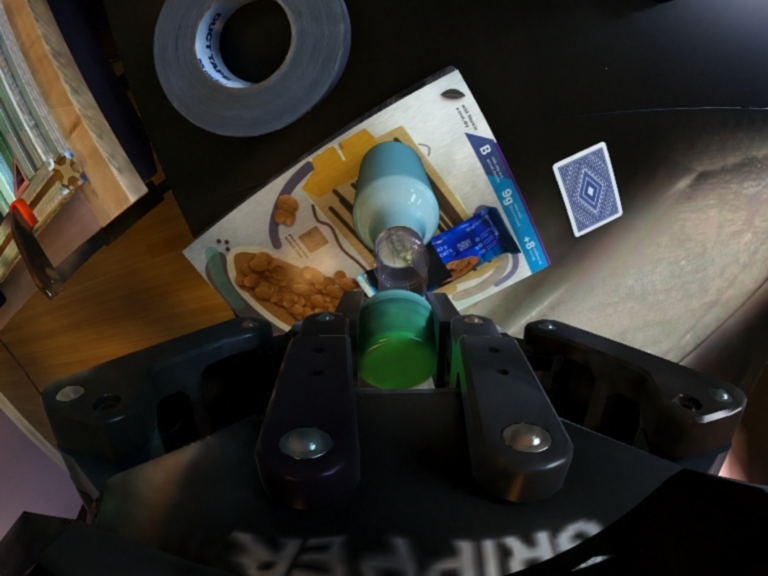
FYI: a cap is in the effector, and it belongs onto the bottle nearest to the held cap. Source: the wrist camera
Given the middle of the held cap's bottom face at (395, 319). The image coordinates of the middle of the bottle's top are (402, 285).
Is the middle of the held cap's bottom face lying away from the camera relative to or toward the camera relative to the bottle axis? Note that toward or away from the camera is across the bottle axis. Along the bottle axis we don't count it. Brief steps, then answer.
Leading end at (395, 319), bottle at (402, 285)
Gap along the axis ≈ 26.2 mm
Pushed straight on, it lands at (393, 277)
Its miss has a component of 8.8 px toward the camera
Scale that way ≈ 2.15 px/mm
Offset = 8.8 / 2.15 = 4.1 mm
Final answer: Toward
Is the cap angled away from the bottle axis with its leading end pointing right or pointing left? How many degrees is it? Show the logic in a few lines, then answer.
Leading end at (395, 319)
20 mm back along its center line: (396, 365)
If it were straight, that would be at (397, 363)
The difference has a component of 0.9 px left
At about 3.46 px/mm, that's 0.9 / 3.46 = 0.3 mm
Its back end leans asin(0.3 / 20) = 1° that way, so its leading end points right
Final answer: 1 deg right
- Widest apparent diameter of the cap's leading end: 78 px
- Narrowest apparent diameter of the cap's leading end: 58 px
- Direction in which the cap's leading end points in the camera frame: [0.00, -0.60, 0.80]
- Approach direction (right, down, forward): [0.00, -0.56, 0.83]
